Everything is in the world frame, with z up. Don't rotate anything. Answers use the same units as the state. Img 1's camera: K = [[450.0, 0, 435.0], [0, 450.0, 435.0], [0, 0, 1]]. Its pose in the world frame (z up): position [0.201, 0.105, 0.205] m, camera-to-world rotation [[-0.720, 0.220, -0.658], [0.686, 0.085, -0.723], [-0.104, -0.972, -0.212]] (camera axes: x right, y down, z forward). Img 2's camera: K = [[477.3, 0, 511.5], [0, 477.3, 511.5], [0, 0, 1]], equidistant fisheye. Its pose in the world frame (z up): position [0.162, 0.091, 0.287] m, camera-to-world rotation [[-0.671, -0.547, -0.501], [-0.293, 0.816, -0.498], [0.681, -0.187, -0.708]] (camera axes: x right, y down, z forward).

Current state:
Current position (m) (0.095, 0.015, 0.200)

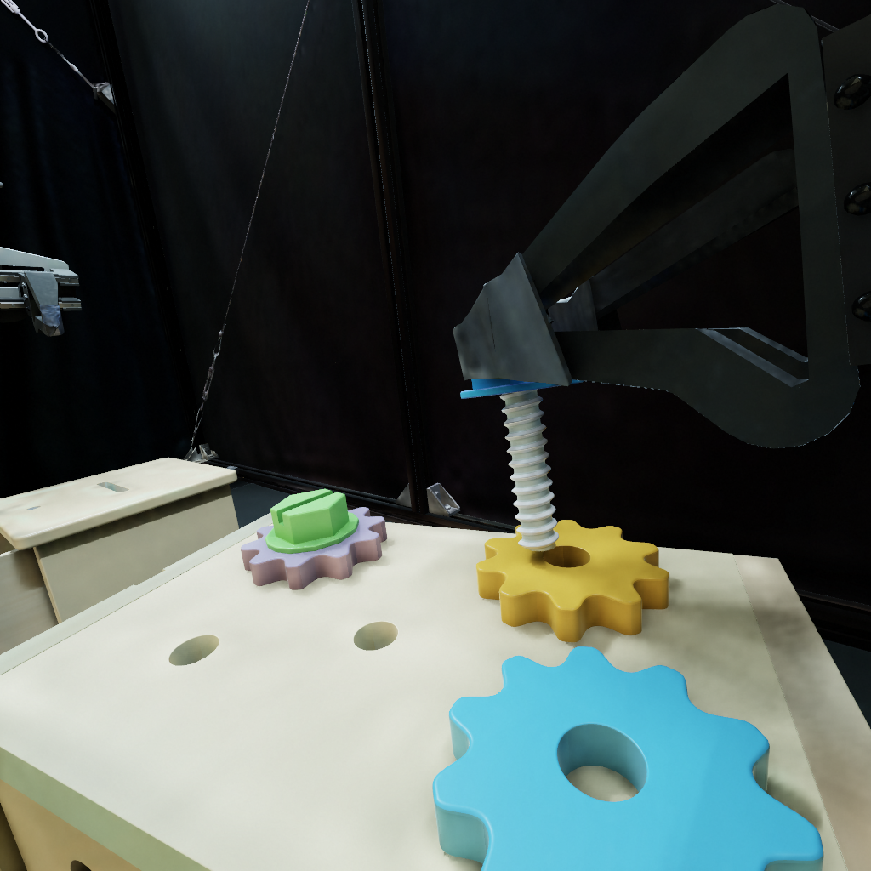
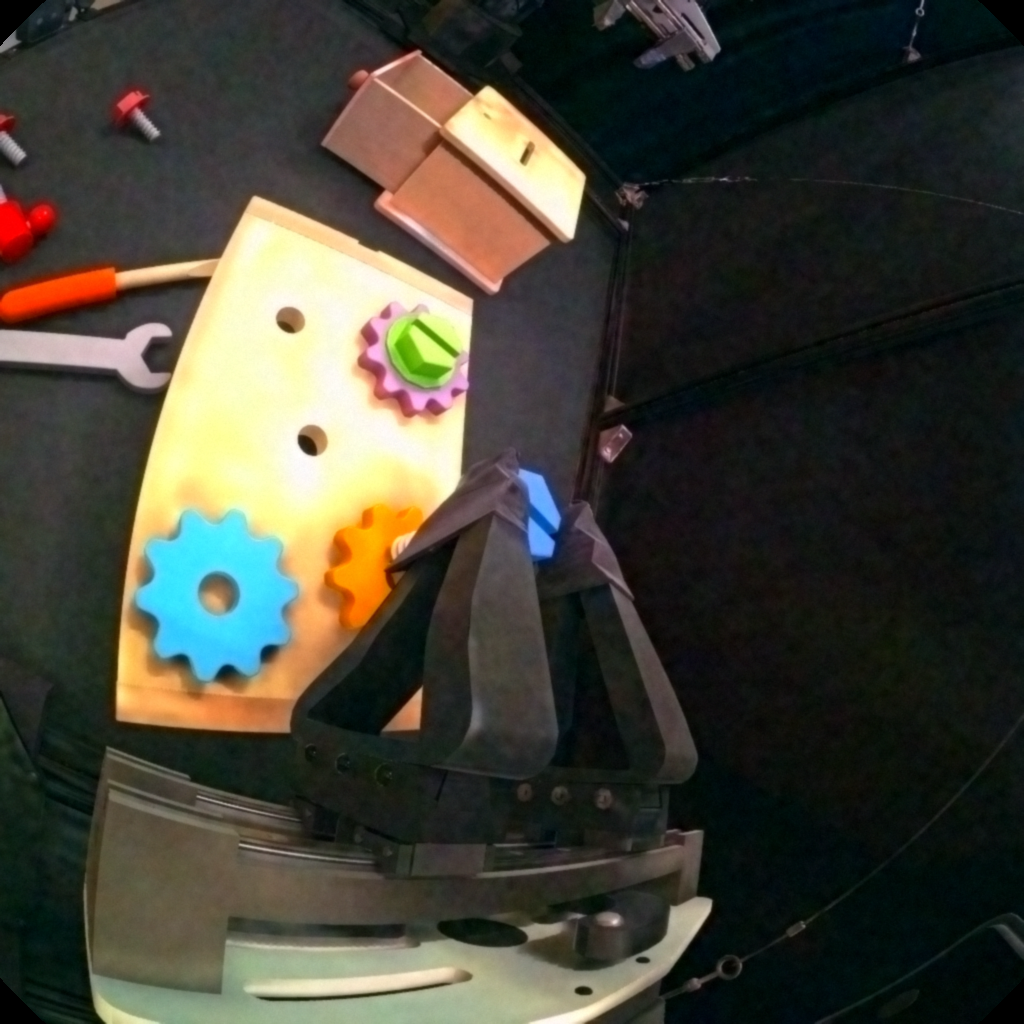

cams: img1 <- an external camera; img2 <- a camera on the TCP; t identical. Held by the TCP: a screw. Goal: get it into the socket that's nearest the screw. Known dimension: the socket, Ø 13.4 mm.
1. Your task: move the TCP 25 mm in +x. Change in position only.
(0.025, 0.000, 0.000)

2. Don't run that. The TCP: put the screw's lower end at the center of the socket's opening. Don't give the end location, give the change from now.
(-0.006, 0.006, -0.004)
